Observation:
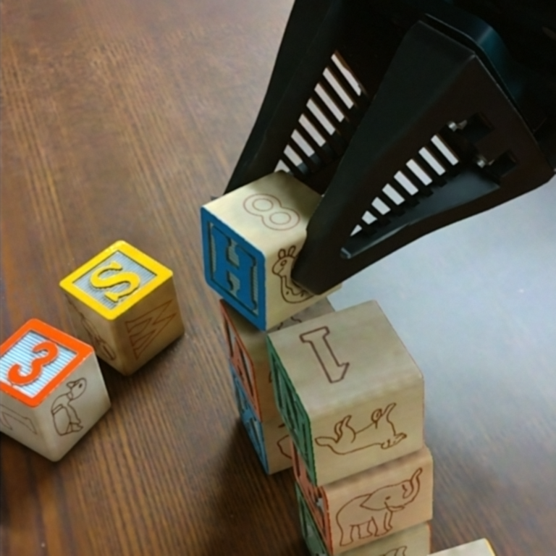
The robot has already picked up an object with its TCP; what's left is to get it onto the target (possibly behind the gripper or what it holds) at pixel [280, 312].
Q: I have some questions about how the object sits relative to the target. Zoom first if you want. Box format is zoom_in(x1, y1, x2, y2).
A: zoom_in(120, 180, 380, 440)
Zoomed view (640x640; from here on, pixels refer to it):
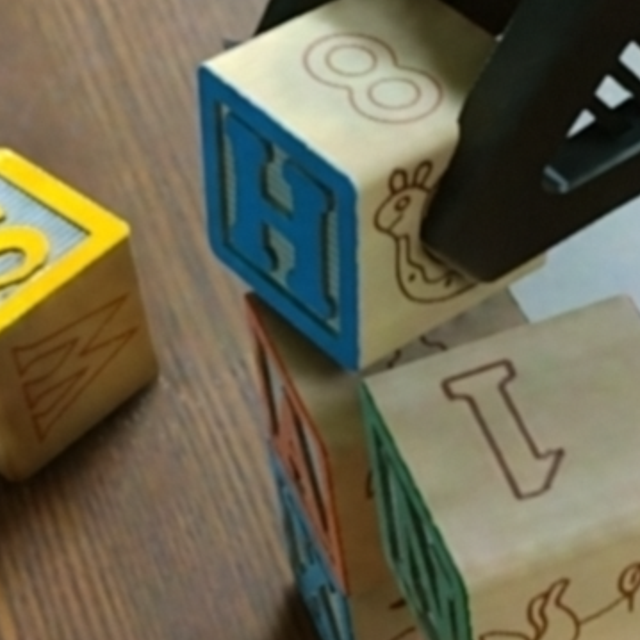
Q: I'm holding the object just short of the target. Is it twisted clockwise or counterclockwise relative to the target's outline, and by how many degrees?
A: Counterclockwise, 18 degrees.
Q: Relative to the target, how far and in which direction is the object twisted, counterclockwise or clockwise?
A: It's twisted 18° counterclockwise.
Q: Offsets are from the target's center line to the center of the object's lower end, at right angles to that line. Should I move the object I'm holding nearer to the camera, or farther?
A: I should move it nearer.
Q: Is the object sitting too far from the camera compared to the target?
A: Yes
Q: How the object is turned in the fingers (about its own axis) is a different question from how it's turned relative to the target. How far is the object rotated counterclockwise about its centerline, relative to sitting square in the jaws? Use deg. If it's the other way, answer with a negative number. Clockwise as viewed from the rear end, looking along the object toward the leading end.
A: 5
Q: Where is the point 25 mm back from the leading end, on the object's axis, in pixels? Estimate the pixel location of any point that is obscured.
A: (375, 100)
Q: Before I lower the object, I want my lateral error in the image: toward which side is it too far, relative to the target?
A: The left.
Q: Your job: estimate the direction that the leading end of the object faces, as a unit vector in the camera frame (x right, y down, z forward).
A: [0.00, 0.76, 0.65]
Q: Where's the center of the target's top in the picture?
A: (395, 324)
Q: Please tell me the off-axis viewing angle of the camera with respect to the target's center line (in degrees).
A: 44°
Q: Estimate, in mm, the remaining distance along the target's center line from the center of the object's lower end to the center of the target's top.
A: 3.0 mm
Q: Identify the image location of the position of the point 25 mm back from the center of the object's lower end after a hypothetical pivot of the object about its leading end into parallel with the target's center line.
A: (356, 108)
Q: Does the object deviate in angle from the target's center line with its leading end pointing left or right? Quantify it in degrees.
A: Left, 5°
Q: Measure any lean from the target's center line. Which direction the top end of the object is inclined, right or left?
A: It is inclined to the right.
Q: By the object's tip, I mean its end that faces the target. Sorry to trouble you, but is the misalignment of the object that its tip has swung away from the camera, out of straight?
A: No
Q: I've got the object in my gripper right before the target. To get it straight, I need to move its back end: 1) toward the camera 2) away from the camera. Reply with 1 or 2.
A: 1
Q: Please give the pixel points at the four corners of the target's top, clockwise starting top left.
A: (239, 288), (463, 211), (558, 362), (320, 447)
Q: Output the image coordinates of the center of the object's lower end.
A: (376, 262)
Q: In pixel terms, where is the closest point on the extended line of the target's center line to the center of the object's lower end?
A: (393, 307)
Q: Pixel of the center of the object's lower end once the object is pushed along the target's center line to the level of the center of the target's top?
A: (378, 279)
